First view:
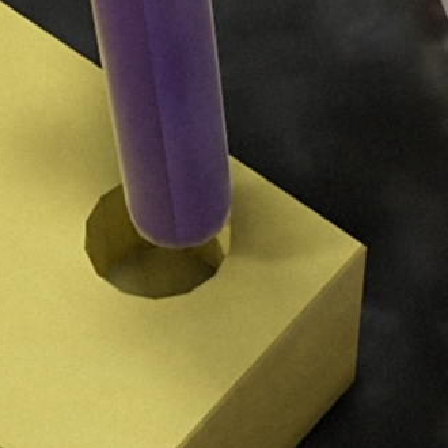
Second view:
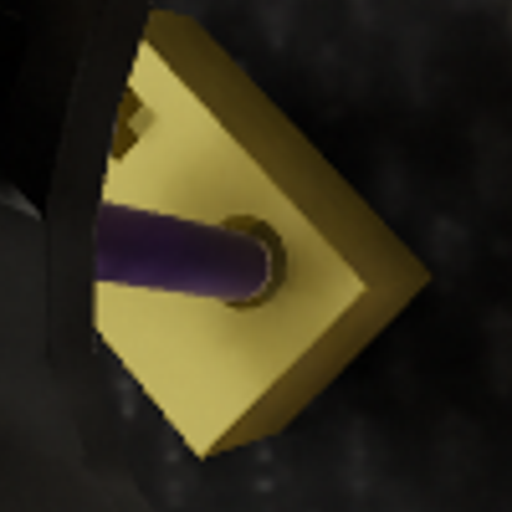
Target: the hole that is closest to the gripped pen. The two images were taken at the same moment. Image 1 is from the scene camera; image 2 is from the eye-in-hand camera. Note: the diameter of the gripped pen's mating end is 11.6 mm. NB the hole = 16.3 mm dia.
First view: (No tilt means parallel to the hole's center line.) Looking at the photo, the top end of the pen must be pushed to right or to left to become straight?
right
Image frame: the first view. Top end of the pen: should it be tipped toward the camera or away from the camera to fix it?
toward
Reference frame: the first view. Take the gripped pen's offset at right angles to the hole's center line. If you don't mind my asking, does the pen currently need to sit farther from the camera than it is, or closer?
farther
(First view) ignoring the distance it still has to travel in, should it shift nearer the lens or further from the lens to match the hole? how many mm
further from the lens, 0.6 mm
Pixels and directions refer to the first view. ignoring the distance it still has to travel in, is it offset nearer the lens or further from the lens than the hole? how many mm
nearer the lens, 0.6 mm
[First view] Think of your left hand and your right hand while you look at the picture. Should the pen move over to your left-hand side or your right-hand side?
It should move over to the left-hand side.
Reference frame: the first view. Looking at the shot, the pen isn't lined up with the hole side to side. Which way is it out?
Right
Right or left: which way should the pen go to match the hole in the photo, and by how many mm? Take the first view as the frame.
Left, 2.8 mm
